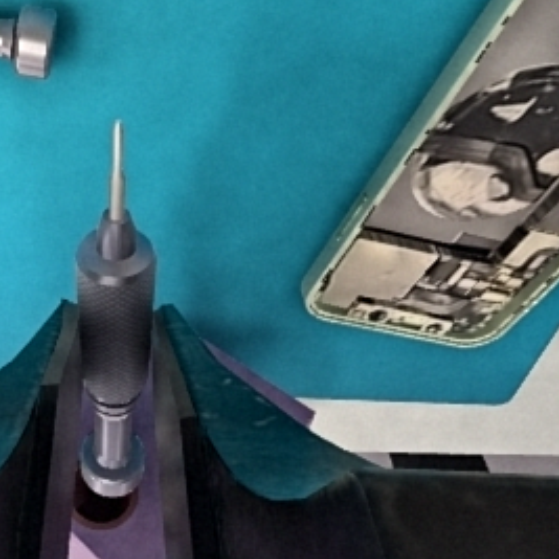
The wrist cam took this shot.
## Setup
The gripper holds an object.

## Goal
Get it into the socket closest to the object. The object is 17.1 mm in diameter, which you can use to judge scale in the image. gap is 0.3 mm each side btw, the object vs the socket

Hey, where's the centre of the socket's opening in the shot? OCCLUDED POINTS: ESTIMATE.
(100, 490)
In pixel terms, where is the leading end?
(112, 467)
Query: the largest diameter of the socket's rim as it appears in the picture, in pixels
63 px
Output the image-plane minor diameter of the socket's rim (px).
62 px
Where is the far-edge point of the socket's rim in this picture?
(100, 460)
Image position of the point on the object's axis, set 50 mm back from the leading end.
(114, 356)
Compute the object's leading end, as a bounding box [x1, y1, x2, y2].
[81, 438, 143, 498]
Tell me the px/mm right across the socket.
3.5
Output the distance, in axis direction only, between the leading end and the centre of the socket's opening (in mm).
9.4 mm
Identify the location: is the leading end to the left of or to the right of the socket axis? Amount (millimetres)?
right, 3.3 mm
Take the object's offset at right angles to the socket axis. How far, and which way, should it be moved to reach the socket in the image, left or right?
3.3 mm left
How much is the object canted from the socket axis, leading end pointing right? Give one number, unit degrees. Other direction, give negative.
0
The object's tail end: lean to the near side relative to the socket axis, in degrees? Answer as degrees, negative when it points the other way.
0
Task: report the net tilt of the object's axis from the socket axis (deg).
0 deg
